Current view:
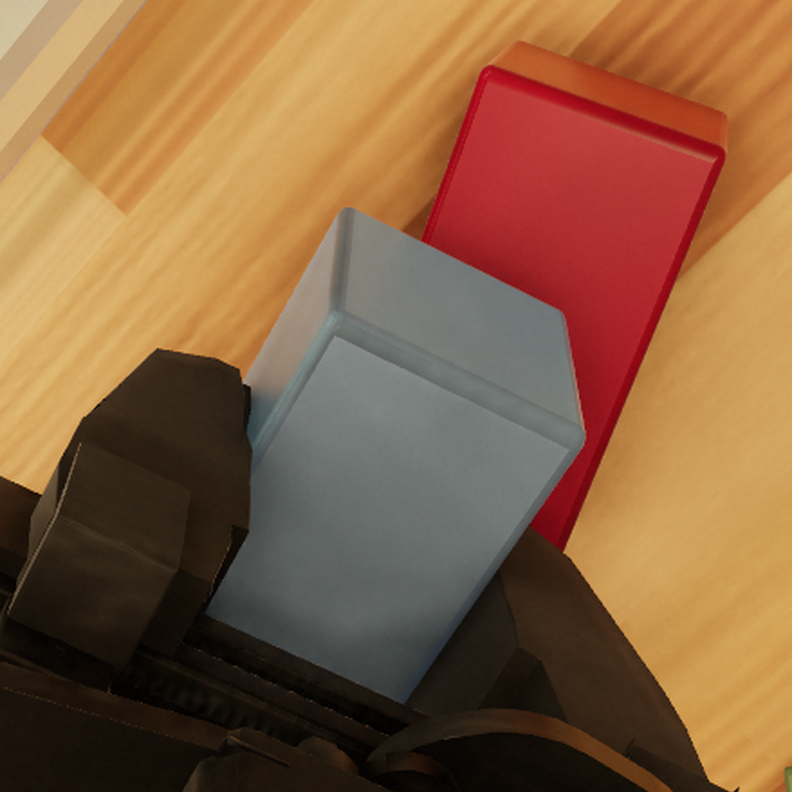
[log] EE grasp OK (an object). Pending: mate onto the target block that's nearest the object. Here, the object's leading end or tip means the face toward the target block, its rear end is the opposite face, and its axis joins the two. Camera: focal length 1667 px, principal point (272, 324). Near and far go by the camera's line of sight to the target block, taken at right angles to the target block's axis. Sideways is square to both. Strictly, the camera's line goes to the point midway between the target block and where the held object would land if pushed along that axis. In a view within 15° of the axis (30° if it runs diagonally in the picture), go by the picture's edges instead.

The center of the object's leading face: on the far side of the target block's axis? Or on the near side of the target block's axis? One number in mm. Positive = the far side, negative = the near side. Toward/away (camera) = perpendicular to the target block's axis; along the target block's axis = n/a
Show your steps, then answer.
Leading end at (330, 462), target block at (512, 348)
Gap along the axis ≈ 13.2 mm
Pushed straight on, it lands at (354, 427)
Its miss has a component of 146.7 px to the far side
Scale that way ≈ 7.9 px/mm
Offset = 146.7 / 7.9 = 18.6 mm
So: 18.6
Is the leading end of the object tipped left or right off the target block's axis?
Left
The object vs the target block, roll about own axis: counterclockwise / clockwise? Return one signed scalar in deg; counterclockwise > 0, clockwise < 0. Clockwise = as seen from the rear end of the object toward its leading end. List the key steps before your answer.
Across its leading end, its midline runs from (223, 412) to (435, 512)
Matched to the target block, that would run from (215, 429) to (443, 495)
So it's rolled about 11° clockwise
So: -11
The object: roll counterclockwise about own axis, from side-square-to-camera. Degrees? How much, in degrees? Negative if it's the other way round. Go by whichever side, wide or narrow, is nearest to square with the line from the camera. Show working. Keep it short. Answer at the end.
Across its leading end, its midline runs from (223, 412) to (435, 512)
Square to the camera, that would run from (212, 449) to (449, 475)
So it's rolled about 22° clockwise
So: -22
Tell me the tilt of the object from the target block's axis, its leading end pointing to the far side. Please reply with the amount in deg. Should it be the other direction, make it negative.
-6
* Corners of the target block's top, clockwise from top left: (480, 61), (732, 151), (541, 614), (316, 523)
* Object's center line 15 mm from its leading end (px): (322, 535)
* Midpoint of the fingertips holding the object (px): (321, 519)
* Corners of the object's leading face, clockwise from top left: (344, 197), (569, 309), (317, 689), (117, 598)
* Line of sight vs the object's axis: 31°
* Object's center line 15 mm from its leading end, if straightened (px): (299, 508)
